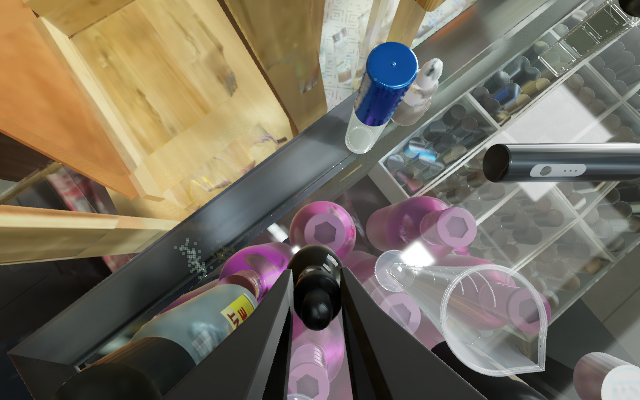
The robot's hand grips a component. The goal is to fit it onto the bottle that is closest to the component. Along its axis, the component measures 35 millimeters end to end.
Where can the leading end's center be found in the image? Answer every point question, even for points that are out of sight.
[317, 293]

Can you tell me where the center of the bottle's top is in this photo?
[314, 285]

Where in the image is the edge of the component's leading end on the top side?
[317, 269]

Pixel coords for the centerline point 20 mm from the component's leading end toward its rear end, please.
[316, 305]

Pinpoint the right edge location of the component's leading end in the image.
[340, 293]

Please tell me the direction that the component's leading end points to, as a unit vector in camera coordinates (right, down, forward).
[0.00, 0.13, 0.99]

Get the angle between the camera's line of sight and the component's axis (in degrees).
13

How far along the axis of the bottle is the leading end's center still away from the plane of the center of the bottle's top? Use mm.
Unclear when looking along the axis: roughly 0 to 4 mm. A side view would settle it.

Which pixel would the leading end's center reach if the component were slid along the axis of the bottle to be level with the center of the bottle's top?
[317, 292]

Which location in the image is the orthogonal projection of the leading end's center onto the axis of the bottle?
[314, 286]

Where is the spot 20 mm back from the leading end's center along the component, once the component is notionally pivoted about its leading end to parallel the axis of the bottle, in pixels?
[317, 305]

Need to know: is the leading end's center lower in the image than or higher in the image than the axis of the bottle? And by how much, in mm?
3.2 mm lower

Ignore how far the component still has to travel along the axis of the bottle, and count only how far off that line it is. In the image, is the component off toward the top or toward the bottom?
Bottom
